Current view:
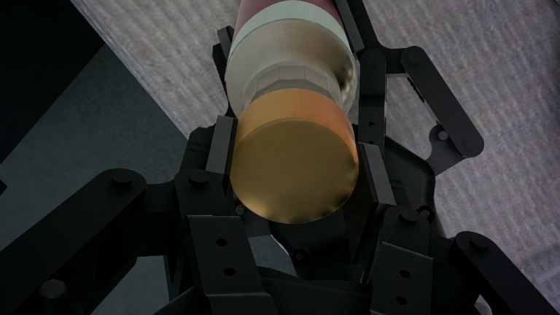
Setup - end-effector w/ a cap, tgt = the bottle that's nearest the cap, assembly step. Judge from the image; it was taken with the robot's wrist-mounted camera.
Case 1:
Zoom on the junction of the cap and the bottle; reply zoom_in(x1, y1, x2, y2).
zoom_in(220, 30, 440, 250)
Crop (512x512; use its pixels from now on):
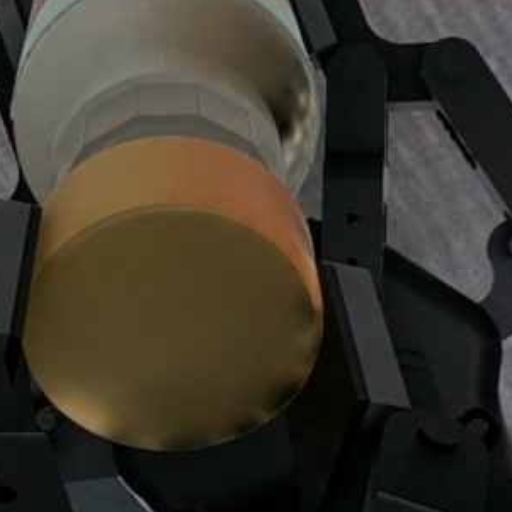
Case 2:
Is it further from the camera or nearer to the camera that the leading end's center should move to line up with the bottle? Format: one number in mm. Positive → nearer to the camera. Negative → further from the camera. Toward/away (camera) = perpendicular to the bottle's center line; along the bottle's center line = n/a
1
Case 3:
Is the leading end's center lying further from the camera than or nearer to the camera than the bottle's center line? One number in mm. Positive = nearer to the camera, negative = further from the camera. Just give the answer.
-1
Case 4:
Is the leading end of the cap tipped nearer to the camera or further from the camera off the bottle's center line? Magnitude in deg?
Nearer, 4°
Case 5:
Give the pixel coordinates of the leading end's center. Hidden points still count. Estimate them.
x=169, y=264
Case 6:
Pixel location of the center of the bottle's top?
x=169, y=221
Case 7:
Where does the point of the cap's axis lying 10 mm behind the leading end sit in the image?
x=170, y=301
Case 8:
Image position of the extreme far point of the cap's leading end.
x=172, y=380
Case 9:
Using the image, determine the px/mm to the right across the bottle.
6.7
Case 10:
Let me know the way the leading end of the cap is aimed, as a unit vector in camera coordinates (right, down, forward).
[0.00, -0.53, 0.85]
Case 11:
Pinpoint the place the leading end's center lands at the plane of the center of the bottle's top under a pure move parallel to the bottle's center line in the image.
x=168, y=225
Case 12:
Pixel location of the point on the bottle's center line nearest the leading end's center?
x=170, y=259
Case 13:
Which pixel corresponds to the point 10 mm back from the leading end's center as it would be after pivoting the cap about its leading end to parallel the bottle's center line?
x=170, y=296
